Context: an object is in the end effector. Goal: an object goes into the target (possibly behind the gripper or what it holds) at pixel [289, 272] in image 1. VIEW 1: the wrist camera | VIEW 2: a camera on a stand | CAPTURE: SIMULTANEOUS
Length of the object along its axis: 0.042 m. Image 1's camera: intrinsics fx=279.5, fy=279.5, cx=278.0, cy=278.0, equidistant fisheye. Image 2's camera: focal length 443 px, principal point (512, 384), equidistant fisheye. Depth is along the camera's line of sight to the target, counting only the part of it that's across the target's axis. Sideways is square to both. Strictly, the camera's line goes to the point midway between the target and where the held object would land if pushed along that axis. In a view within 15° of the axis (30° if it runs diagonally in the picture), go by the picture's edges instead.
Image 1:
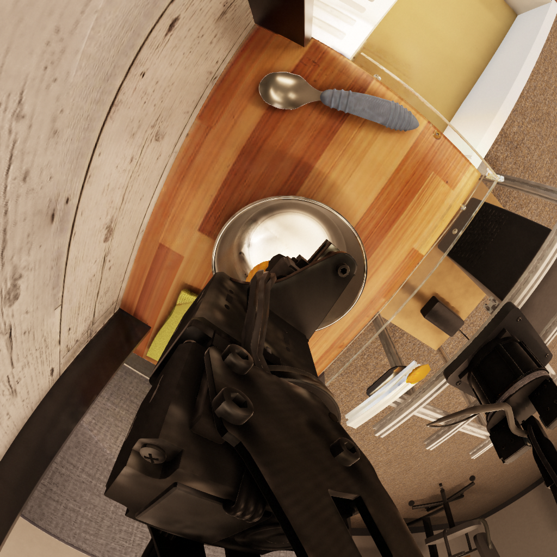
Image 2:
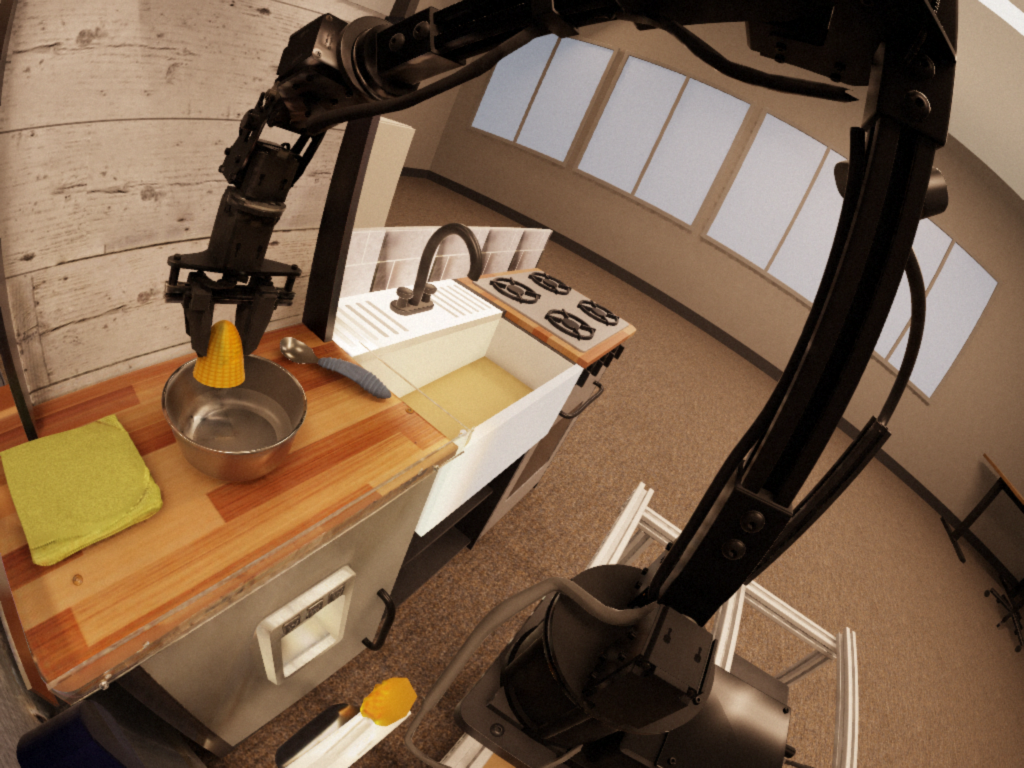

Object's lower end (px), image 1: (273, 288)
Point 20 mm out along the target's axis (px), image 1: (289, 285)
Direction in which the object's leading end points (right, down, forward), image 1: [0.05, -0.23, 0.97]
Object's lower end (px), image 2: (218, 374)
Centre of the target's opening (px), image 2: (233, 395)
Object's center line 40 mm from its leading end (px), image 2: (225, 323)
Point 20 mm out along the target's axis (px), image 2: (234, 374)
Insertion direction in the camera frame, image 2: [-0.37, 0.79, 0.50]
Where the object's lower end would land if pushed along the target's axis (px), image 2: (219, 393)
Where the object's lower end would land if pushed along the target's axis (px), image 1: (275, 277)
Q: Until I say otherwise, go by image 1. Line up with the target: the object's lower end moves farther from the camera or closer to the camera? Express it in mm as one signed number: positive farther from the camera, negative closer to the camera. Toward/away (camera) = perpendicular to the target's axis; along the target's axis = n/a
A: -5
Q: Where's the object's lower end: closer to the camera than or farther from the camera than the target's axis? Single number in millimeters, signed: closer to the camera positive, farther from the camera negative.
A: -5
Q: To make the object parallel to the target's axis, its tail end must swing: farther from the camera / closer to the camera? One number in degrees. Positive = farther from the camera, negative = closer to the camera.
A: +12
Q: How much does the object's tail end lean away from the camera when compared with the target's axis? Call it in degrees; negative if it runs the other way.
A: -12
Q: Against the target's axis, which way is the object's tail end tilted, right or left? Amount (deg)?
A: Left, 2 deg
